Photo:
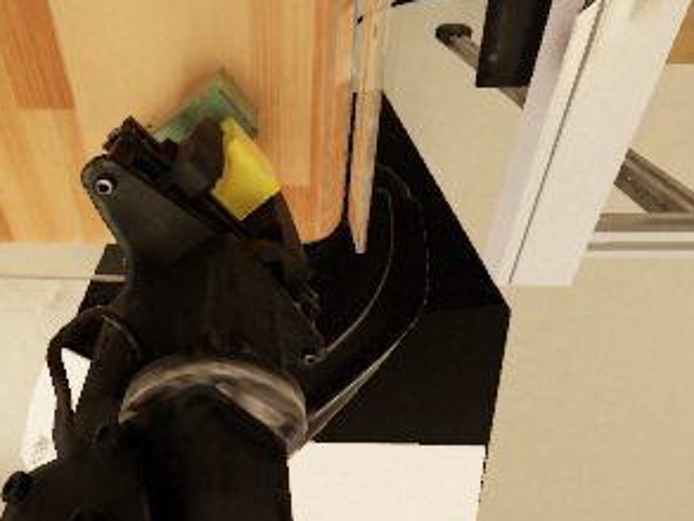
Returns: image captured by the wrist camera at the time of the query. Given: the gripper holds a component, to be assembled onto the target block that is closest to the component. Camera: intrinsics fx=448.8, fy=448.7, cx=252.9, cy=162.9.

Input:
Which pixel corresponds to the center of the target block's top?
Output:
(186, 148)
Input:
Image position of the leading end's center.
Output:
(225, 158)
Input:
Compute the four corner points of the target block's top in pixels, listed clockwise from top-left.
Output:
(116, 160), (217, 84), (260, 135), (160, 202)
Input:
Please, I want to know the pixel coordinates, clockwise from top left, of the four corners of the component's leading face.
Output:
(179, 155), (230, 115), (270, 161), (221, 199)
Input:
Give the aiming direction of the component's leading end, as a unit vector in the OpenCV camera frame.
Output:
[-0.15, -0.39, 0.91]
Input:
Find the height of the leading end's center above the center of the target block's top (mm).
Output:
4 mm
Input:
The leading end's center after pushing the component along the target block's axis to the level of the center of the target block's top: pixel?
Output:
(226, 154)
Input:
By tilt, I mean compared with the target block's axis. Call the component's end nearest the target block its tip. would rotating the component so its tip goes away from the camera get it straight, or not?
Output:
no
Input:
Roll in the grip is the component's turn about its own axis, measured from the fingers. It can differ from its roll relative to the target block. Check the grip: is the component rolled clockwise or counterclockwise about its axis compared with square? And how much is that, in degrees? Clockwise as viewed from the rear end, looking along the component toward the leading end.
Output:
Clockwise, 2.2 deg
